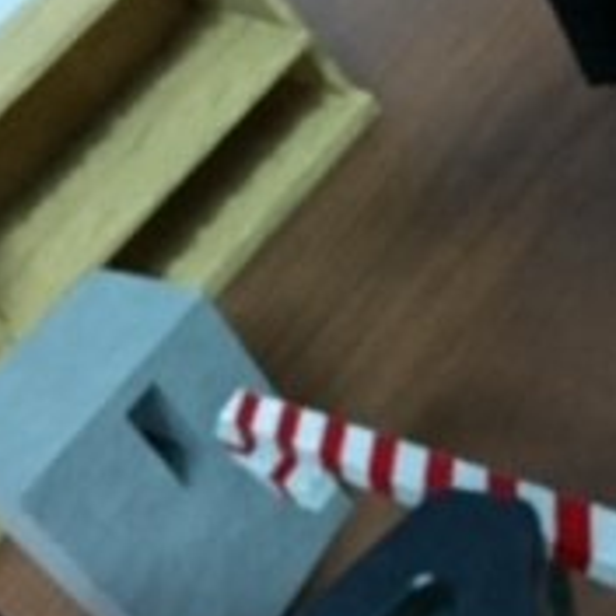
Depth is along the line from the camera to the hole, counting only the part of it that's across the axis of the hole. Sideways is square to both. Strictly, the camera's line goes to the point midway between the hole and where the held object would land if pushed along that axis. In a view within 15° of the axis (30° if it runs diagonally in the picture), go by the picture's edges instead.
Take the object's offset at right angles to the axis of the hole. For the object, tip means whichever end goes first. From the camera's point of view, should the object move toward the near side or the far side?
Toward the far side.

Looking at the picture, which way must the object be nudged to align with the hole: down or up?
Down

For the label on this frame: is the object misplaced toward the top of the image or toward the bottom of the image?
Top

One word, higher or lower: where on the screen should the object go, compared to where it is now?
lower
